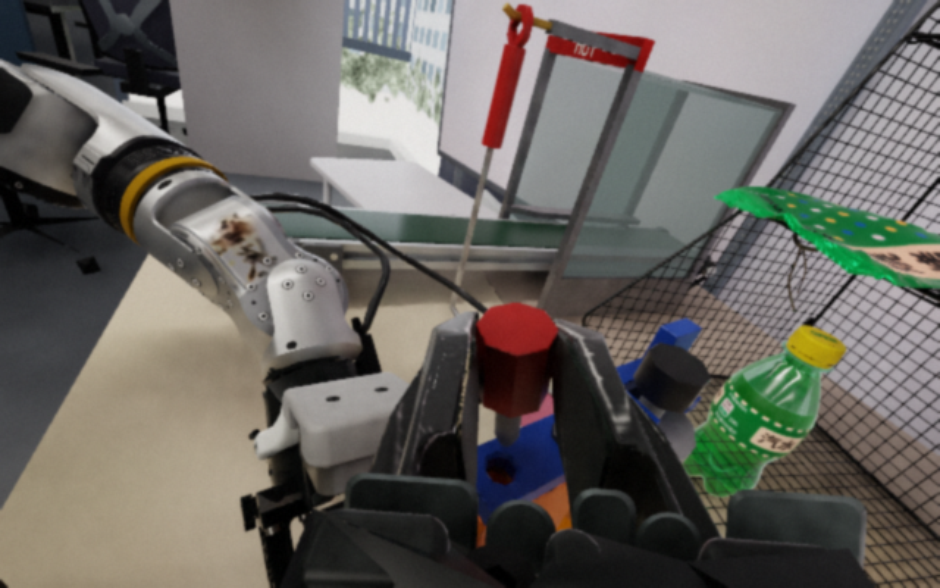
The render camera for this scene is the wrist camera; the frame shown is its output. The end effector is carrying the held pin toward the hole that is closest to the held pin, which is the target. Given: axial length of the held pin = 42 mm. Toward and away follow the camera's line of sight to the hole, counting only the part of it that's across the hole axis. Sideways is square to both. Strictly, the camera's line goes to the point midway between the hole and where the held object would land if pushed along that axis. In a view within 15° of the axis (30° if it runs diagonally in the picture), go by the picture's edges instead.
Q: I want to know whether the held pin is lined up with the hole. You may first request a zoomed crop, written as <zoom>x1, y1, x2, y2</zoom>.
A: <zoom>440, 350, 630, 540</zoom>
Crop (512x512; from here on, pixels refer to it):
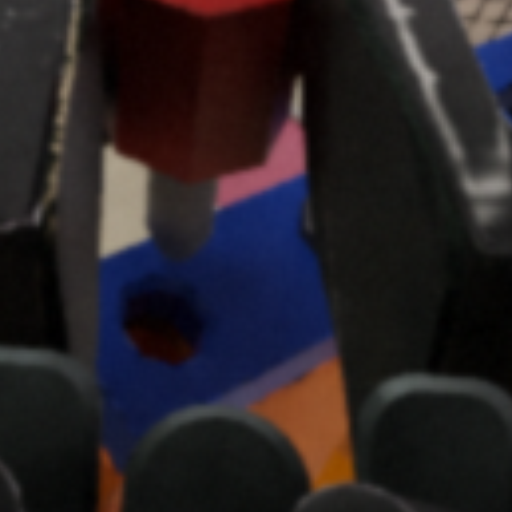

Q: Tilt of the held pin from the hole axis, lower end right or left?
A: right

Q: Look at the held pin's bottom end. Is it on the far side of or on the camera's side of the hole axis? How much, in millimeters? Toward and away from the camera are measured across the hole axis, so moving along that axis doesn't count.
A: far side, 5.7 mm

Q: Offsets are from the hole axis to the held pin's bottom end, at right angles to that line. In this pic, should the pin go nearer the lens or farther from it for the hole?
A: Nearer

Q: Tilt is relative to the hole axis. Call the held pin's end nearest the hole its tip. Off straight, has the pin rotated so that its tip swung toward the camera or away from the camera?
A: Away from the camera

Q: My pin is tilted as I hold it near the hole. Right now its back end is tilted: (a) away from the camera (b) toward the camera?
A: b

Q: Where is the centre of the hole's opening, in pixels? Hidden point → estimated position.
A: (166, 319)

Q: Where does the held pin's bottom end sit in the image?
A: (176, 245)

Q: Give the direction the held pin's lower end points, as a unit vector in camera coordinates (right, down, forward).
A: [-0.01, 0.81, 0.58]

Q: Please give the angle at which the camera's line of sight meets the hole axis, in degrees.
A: 39 degrees

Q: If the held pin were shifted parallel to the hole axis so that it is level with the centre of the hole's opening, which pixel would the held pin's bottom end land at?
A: (166, 269)
